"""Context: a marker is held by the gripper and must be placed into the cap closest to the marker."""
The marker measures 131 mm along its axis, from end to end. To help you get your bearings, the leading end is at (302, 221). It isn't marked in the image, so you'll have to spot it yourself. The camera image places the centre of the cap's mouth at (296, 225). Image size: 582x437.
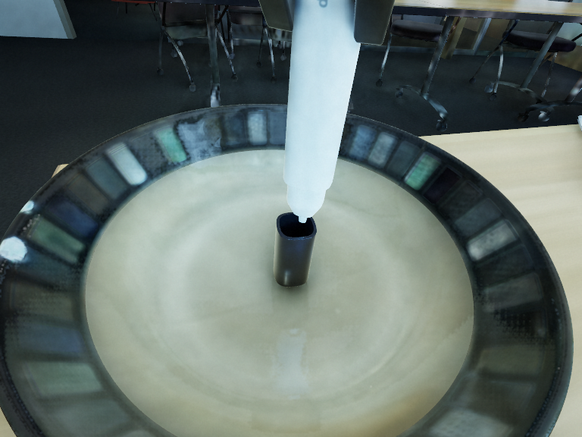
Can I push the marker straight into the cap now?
Not yet. Tilt the marker's upper end 4 deg away from the camera, pivoting on its leading end. Shift the marker 2.5 mm left and 2.0 mm away from the camera. Then push it straight in.
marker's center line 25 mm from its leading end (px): (308, 175)
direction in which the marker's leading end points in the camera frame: [-0.06, 0.69, 0.72]
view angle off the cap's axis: 47 deg
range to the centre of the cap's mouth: 13.2 cm
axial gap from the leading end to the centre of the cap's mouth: 4.6 mm
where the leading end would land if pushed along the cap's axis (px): (301, 228)
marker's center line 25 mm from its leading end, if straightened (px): (308, 172)
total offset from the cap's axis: 3.2 mm
